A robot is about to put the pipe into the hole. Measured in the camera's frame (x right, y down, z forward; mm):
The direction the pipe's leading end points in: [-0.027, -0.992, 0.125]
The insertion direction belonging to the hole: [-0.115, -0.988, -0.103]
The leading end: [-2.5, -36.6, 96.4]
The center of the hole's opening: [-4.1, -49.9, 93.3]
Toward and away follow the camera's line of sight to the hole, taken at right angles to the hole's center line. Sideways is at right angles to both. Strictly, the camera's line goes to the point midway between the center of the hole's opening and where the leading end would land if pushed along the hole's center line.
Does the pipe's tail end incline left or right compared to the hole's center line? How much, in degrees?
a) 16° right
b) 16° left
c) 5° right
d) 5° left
d

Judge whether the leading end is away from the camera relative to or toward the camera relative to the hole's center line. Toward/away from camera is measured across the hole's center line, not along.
away

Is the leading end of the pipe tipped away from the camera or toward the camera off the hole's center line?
away
